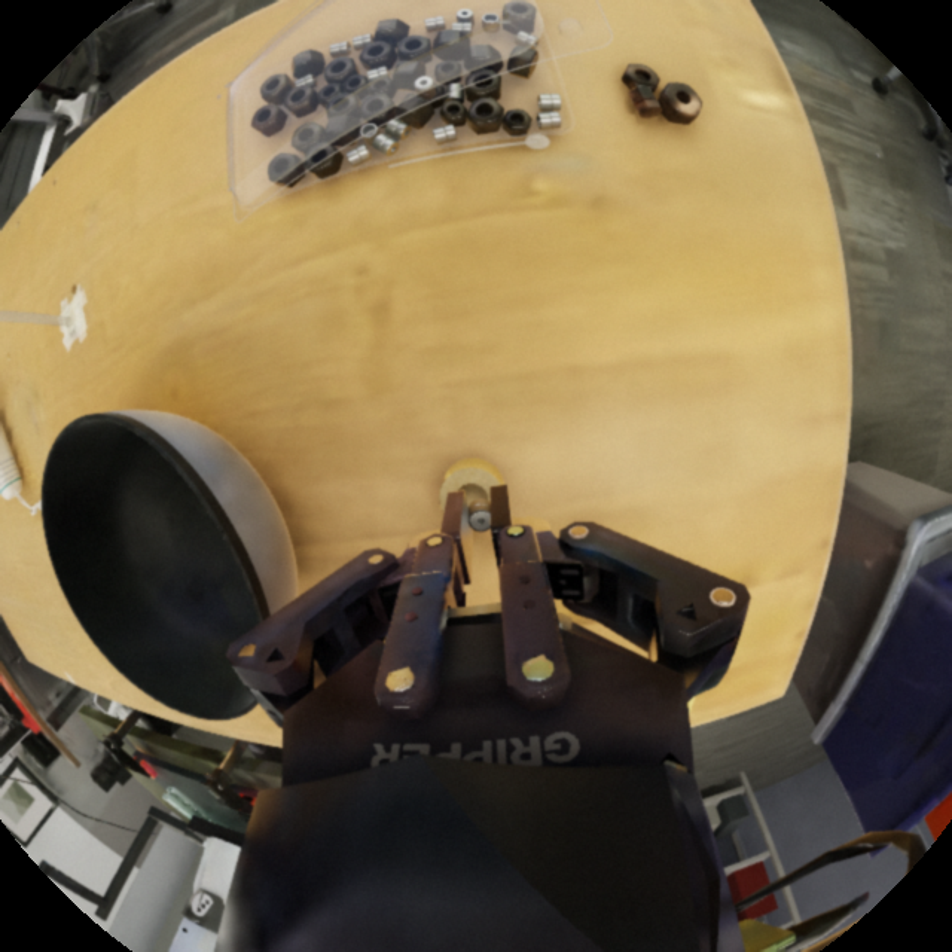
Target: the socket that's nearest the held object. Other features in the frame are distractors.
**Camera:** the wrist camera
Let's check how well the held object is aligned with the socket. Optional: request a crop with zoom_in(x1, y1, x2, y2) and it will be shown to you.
zoom_in(410, 430, 560, 580)
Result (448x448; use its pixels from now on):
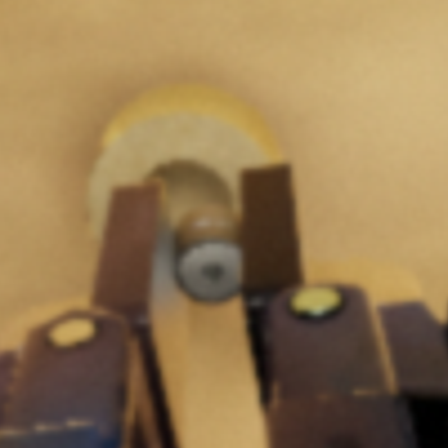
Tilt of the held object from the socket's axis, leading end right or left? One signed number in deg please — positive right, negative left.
-4
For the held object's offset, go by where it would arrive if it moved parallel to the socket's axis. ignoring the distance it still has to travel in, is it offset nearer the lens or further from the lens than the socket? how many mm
nearer the lens, 5 mm
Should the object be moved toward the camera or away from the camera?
away from the camera
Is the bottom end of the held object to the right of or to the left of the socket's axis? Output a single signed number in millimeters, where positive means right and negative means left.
5
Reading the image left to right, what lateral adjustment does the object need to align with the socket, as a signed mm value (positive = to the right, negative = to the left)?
-5 mm
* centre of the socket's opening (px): [184, 205]
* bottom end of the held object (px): [211, 237]
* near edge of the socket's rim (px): [190, 160]
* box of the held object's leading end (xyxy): [173, 203, 249, 269]
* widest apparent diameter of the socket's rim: 97 px
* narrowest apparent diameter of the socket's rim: 88 px
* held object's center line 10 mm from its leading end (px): [212, 271]
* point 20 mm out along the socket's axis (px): [175, 257]
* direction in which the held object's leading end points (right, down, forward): [0.00, -0.38, 0.92]
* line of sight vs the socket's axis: 22°
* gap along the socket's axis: 23 mm
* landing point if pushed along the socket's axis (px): [218, 179]
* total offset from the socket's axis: 7 mm
